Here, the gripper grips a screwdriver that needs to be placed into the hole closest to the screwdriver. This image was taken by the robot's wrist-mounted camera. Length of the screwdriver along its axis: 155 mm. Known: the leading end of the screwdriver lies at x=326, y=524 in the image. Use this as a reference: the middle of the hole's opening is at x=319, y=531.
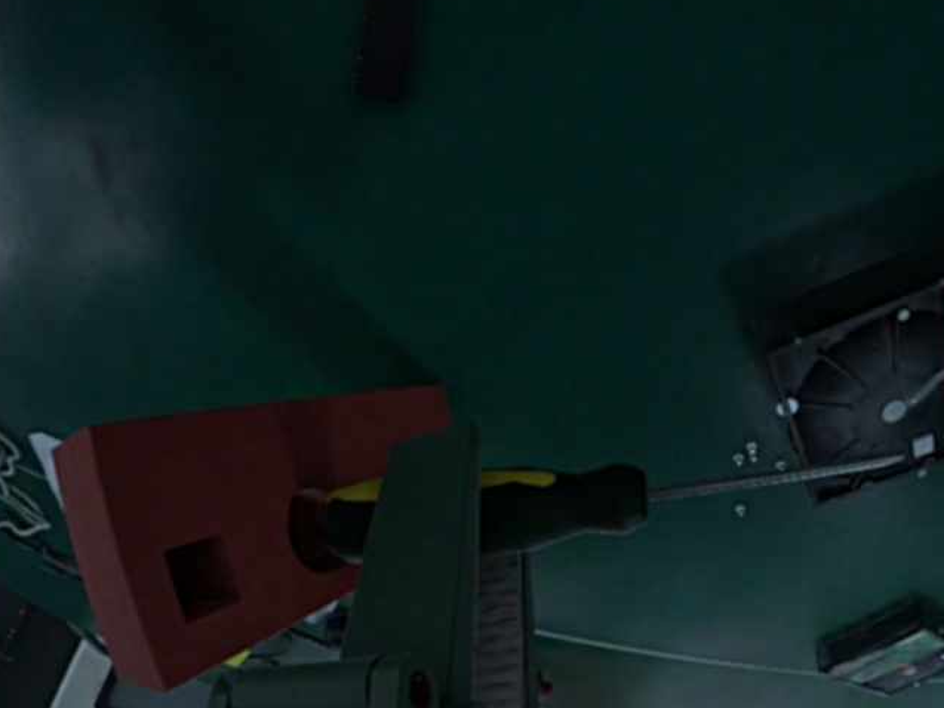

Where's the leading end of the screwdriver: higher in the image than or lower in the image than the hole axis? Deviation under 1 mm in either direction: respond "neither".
higher
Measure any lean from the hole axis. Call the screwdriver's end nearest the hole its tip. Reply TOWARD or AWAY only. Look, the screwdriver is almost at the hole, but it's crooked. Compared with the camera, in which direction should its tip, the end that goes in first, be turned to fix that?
AWAY
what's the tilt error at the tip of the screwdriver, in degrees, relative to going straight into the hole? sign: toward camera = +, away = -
+4.0°
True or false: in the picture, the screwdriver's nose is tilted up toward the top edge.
True
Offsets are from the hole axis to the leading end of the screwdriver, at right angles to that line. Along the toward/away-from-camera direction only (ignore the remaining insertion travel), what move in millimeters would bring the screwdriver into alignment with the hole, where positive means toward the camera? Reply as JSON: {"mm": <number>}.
{"mm": 2}
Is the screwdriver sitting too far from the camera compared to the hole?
Yes
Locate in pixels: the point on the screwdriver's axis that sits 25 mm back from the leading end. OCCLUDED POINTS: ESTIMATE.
x=396, y=520
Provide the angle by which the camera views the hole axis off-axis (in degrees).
45.7
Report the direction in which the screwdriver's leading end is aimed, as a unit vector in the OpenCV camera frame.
[-0.90, 0.14, 0.42]
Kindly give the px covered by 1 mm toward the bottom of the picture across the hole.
3.4
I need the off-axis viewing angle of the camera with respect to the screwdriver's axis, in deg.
50.7
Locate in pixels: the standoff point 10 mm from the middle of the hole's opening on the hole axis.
x=344, y=527
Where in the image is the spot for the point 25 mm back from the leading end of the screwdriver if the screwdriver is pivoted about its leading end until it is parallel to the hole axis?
x=391, y=513
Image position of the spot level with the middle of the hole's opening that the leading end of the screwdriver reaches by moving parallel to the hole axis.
x=323, y=525
